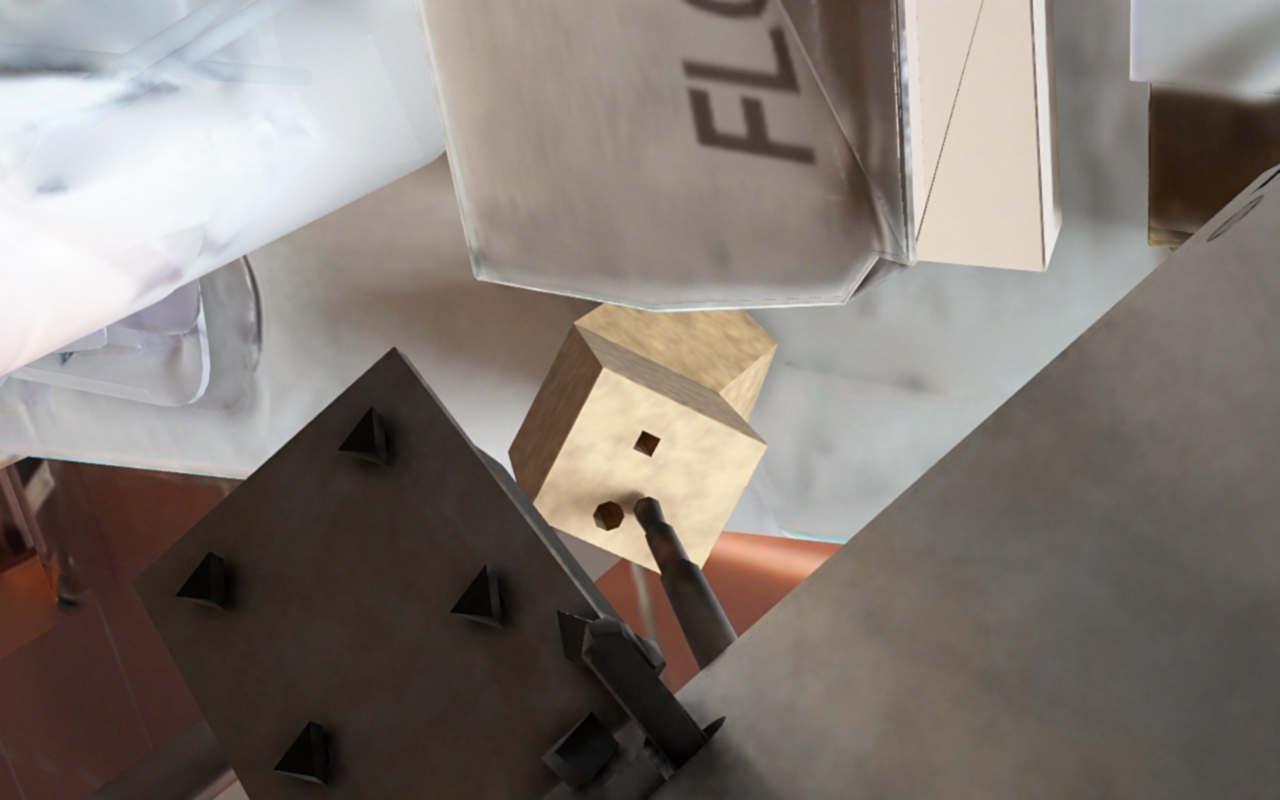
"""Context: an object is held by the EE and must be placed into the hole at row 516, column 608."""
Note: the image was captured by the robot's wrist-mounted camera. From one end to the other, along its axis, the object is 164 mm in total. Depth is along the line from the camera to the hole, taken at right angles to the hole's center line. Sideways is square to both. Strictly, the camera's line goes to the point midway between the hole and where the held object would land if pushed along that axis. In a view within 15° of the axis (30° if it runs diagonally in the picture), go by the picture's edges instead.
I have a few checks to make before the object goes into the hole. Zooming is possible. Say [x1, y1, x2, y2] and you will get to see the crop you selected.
[540, 410, 720, 590]
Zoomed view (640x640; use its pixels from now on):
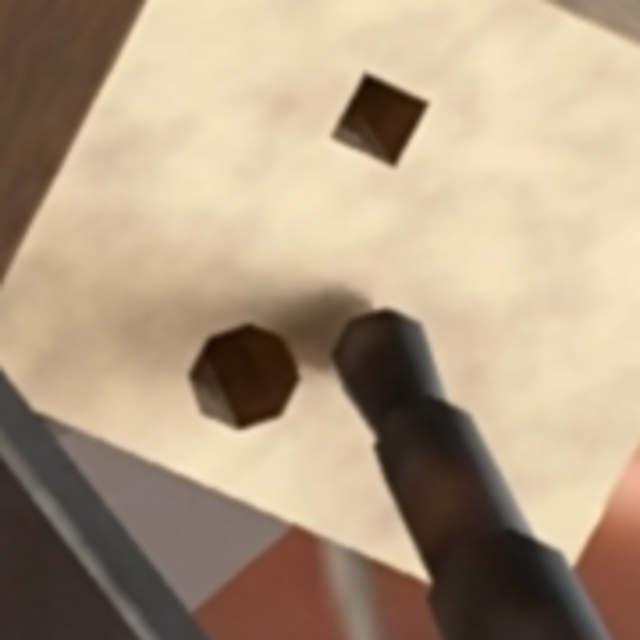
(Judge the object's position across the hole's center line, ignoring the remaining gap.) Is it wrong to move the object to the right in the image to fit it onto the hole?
Yes
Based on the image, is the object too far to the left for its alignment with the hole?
No
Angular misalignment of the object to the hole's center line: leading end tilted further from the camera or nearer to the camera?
Further
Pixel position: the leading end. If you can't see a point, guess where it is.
[379, 351]
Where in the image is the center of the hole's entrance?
[244, 377]
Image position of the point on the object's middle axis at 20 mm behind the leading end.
[427, 448]
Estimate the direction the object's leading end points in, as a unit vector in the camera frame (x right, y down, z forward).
[-0.15, -0.23, 0.96]
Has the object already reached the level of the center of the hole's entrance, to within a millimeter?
No
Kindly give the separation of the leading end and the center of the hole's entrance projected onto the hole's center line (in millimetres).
4.2
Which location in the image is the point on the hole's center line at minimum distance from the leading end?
[254, 397]
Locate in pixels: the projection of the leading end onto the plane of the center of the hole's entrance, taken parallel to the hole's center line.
[368, 331]
